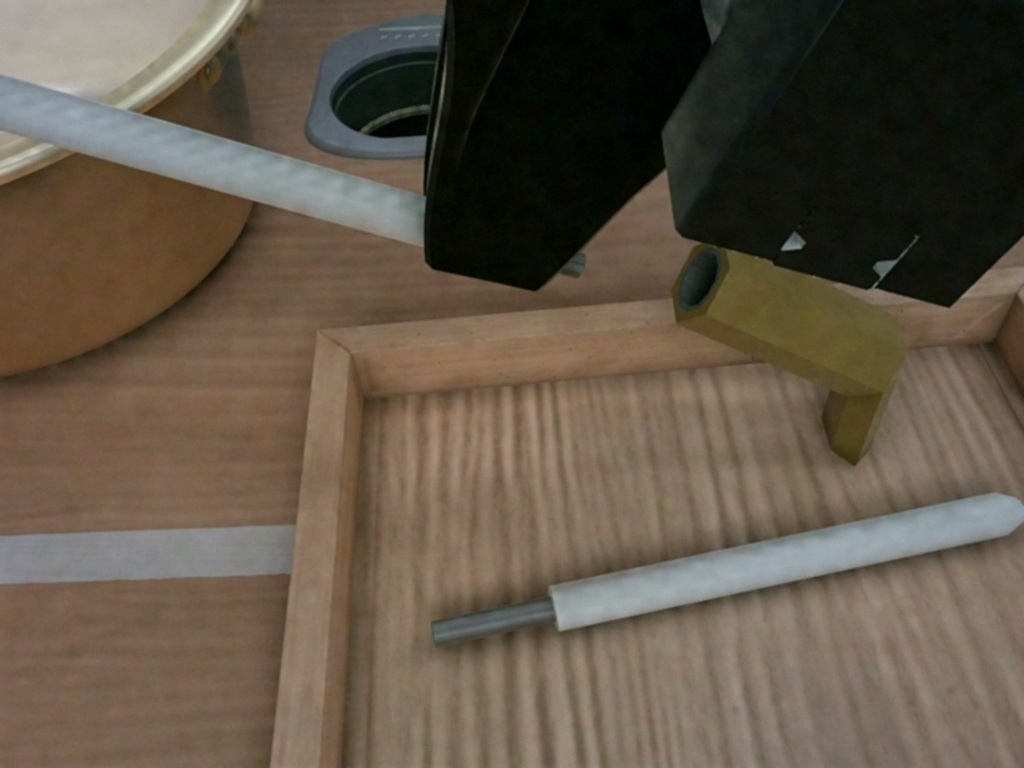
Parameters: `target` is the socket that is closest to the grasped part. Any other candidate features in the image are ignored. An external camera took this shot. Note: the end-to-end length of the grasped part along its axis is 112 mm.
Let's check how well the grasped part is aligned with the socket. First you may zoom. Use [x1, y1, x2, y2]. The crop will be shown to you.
[560, 180, 800, 420]
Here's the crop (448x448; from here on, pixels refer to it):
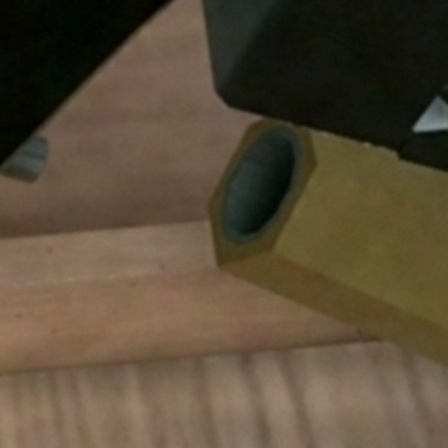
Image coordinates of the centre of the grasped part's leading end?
[40, 160]
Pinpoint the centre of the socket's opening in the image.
[259, 185]
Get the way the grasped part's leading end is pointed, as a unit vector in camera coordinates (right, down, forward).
[0.94, 0.23, 0.24]
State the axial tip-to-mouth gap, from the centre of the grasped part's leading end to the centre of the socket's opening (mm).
18
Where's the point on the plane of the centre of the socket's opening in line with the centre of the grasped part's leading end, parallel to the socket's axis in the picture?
[193, 226]
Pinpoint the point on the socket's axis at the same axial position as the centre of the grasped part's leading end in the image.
[101, 114]
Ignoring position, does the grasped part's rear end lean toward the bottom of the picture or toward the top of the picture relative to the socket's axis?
down
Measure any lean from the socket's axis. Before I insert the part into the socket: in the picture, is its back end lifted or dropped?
Dropped
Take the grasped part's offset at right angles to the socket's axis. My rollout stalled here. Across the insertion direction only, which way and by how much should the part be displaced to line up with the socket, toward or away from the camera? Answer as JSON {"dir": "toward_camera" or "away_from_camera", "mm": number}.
{"dir": "toward_camera", "mm": 8}
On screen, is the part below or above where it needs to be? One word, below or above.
below
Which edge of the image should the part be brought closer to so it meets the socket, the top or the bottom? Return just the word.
top
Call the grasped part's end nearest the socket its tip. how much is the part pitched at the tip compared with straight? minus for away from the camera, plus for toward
+6.4°
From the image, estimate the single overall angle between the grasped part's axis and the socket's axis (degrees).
9.7
